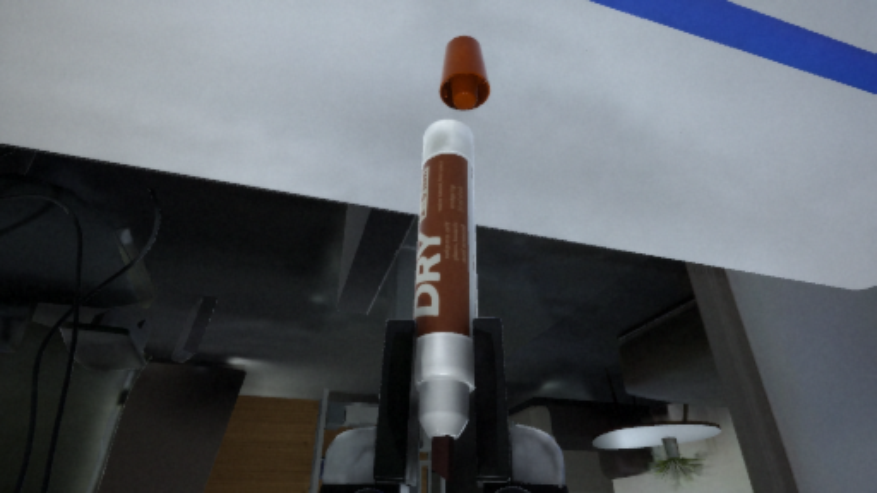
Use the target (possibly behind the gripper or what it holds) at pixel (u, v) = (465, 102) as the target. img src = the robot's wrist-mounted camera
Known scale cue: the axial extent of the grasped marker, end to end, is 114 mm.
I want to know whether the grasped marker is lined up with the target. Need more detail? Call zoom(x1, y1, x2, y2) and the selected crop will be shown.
zoom(380, 60, 560, 240)
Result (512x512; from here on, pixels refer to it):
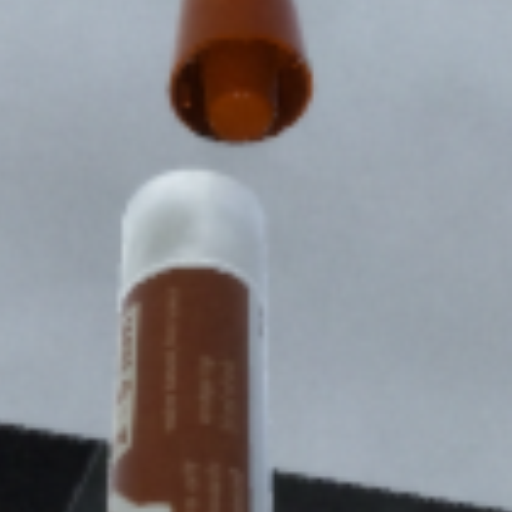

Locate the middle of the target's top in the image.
[241, 120]

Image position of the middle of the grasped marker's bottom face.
[194, 222]

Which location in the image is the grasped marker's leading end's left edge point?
[124, 224]

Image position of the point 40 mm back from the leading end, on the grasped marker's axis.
[189, 469]

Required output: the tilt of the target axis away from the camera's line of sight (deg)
44.0°

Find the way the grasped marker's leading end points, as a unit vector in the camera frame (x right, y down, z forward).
[0.02, -0.81, 0.59]

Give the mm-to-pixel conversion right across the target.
7.7

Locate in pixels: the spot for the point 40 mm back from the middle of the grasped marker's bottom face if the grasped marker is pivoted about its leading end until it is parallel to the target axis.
[198, 492]

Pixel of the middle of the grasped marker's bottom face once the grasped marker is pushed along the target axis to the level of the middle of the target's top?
[192, 133]

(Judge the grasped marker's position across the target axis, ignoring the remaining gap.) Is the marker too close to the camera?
No.

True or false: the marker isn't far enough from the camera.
False

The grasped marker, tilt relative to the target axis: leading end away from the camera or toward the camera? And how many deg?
Away, 6.5°

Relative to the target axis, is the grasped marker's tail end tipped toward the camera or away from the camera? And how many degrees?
Toward, 6.5°
